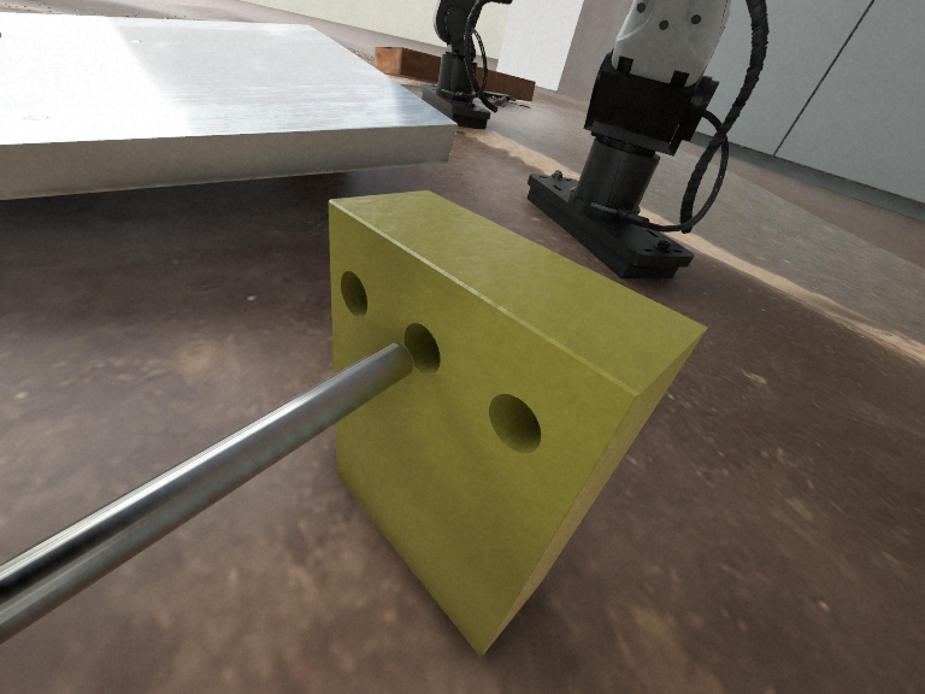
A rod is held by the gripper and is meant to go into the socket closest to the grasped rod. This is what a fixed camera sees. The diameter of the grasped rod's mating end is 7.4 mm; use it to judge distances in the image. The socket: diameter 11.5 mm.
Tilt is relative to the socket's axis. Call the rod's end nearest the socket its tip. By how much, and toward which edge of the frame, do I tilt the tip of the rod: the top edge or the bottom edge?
7.1° toward the bottom edge
